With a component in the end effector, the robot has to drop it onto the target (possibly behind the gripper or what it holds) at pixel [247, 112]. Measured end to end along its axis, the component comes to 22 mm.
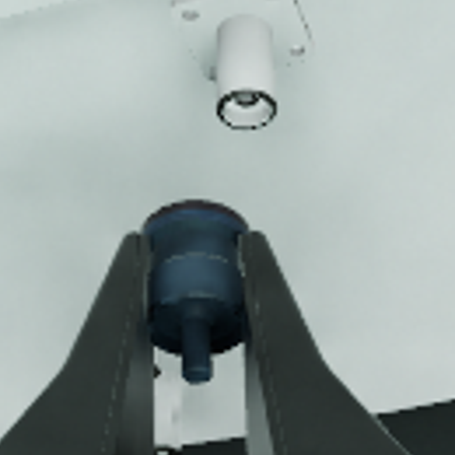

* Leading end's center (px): (195, 235)
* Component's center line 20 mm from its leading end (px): (197, 364)
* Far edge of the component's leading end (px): (196, 270)
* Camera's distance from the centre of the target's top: 15.6 cm
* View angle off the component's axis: 49°
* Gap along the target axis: 20 mm
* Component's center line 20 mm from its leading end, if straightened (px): (195, 376)
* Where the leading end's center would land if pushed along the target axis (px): (196, 115)
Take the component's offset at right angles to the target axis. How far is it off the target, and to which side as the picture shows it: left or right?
7 mm to the left
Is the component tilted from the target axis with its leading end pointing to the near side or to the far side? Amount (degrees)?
Far side, 7°
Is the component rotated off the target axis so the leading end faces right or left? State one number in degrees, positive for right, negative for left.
-1
